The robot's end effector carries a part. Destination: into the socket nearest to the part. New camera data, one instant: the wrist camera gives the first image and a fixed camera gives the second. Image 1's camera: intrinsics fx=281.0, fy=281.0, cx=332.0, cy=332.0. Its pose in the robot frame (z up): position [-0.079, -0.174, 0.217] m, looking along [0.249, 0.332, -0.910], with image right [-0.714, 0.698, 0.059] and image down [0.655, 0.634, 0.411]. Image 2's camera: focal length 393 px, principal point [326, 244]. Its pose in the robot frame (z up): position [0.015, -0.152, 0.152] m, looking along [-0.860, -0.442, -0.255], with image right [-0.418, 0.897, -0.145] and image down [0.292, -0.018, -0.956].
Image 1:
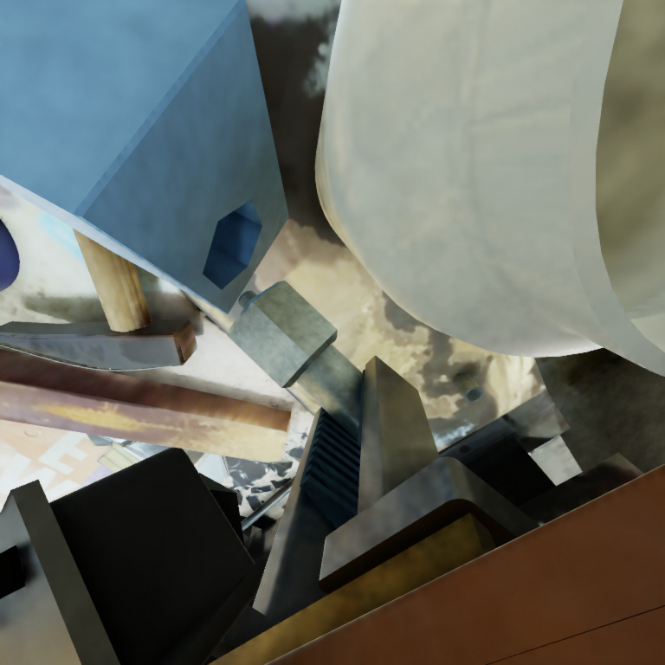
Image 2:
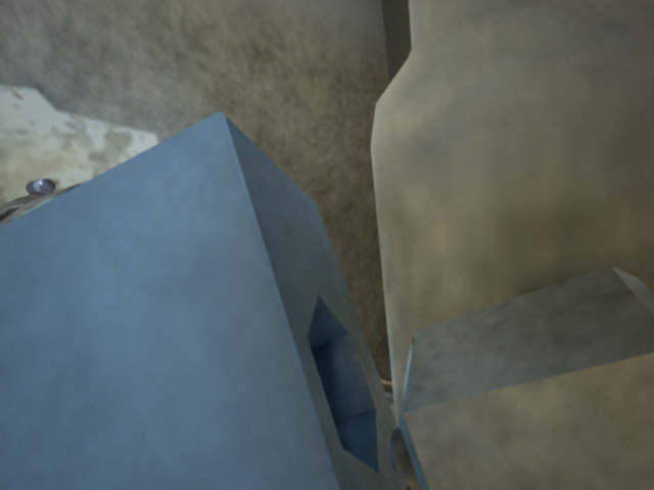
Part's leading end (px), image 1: [244, 296]
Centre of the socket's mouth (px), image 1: [235, 247]
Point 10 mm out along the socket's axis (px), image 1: [258, 259]
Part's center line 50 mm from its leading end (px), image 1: [331, 379]
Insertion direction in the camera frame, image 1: [-0.88, -0.48, 0.04]
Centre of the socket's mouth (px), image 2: [346, 378]
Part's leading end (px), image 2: [398, 456]
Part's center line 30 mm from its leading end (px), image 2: [608, 417]
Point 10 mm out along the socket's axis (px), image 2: [392, 362]
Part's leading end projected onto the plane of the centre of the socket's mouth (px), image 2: [354, 469]
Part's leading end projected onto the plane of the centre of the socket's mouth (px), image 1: [228, 287]
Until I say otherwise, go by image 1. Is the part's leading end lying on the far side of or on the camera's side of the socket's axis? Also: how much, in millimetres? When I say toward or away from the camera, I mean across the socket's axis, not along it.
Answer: Far side, 11 mm
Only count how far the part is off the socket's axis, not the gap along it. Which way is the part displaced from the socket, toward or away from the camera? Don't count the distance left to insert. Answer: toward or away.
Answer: away
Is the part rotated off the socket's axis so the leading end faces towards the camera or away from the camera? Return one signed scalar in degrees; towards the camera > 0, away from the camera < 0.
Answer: -1
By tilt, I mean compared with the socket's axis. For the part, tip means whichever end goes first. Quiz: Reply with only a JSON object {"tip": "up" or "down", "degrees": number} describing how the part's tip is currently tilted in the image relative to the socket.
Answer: {"tip": "up", "degrees": 15}
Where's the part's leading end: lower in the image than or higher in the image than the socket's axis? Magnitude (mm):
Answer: Lower, 15 mm
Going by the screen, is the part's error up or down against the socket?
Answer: The error is down on the screen.
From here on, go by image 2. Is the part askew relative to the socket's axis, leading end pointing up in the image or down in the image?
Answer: Up
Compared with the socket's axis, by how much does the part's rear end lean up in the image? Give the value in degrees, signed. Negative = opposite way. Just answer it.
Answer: -3
